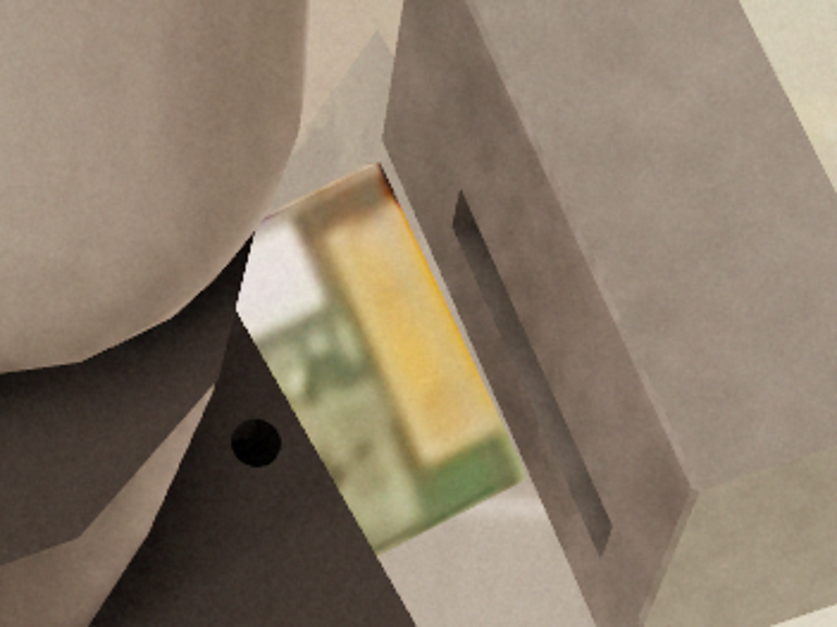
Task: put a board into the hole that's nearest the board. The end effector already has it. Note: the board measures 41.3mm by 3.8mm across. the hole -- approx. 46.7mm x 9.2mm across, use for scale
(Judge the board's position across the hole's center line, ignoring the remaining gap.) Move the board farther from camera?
No
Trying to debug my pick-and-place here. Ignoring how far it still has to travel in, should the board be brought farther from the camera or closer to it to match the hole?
Closer
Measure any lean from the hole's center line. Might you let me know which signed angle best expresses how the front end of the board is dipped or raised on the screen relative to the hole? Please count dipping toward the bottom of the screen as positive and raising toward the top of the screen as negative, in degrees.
-10°
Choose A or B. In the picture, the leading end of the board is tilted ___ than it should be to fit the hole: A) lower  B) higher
B
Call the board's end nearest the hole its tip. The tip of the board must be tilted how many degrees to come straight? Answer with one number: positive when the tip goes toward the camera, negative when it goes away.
+3°
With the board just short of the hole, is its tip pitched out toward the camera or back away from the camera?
Back away from the camera
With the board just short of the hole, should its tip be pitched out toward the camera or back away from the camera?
Out toward the camera
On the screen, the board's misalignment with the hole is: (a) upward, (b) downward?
(a) upward
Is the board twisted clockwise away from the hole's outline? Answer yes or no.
Yes
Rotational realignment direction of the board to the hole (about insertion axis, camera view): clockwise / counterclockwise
counterclockwise
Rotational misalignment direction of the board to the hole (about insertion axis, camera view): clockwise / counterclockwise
clockwise
